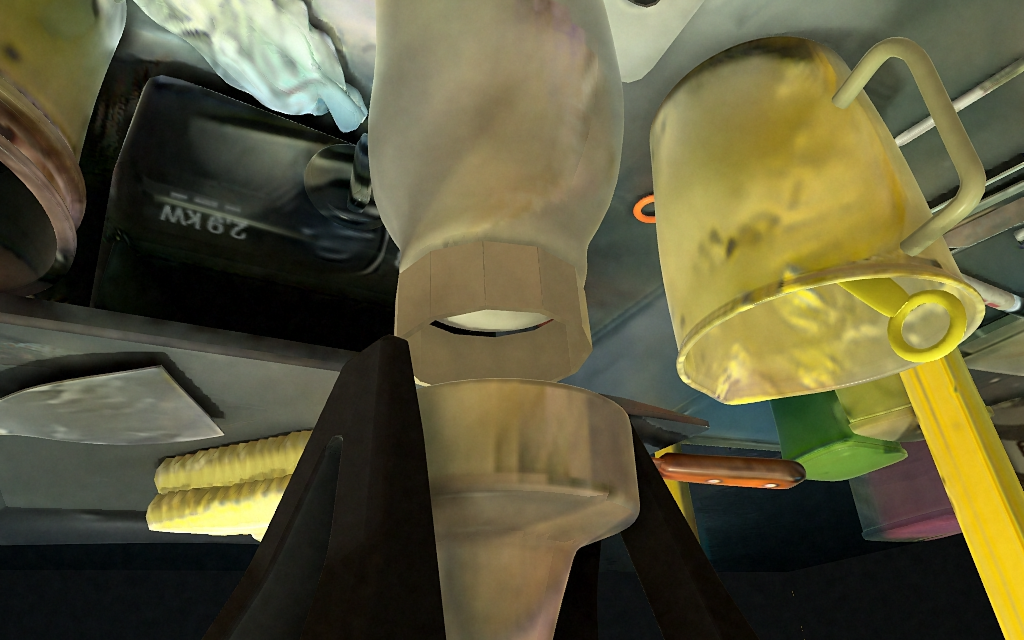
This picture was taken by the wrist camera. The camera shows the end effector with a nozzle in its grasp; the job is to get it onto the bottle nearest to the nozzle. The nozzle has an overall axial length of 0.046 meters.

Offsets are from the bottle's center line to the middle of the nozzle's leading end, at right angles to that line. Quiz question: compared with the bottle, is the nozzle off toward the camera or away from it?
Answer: Toward it
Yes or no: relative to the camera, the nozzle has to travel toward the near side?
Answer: No
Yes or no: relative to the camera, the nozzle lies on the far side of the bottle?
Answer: No
